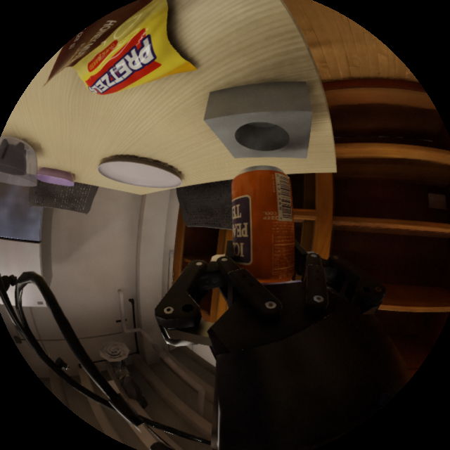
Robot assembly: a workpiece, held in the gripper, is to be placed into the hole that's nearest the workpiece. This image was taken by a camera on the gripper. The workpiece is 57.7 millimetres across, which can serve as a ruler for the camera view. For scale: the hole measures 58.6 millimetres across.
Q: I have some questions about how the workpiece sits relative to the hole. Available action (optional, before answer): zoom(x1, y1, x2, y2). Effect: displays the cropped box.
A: zoom(200, 90, 430, 320)
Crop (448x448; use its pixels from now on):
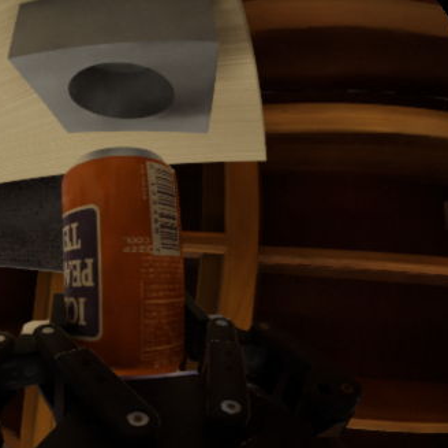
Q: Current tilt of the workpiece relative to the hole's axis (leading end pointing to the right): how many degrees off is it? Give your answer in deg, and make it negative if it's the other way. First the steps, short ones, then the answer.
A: Leading end at (117, 165)
50 mm back along its center line: (123, 263)
If it were straight, that would be at (110, 263)
The difference has a component of 13.2 px to the right
At about 2.05 px/mm, that's 13.2 / 2.05 = 6.4 mm
Its back end leans asin(6.4 / 50) = 7° that way, so its leading end points to the left
So: -7
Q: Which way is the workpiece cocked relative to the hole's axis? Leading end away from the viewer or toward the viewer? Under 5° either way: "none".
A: none
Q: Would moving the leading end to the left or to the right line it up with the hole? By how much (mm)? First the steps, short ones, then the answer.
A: Leading end at (117, 165), hole at (121, 94)
Gap along the axis ≈ 42.5 mm
Pushed straight in, it lands at (121, 95)
Its miss has a component of 0.2 px to the left
Scale that way ≈ 1.82 px/mm
Offset = 0.2 / 1.82 = 0.1 mm
So: 0.1 mm right
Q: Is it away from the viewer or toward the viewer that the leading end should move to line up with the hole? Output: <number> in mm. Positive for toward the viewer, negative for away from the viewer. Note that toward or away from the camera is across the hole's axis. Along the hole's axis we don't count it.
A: +0.9
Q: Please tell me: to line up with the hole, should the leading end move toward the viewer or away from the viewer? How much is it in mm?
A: 0.9 mm toward
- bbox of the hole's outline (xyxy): [68, 62, 174, 118]
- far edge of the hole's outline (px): (120, 118)
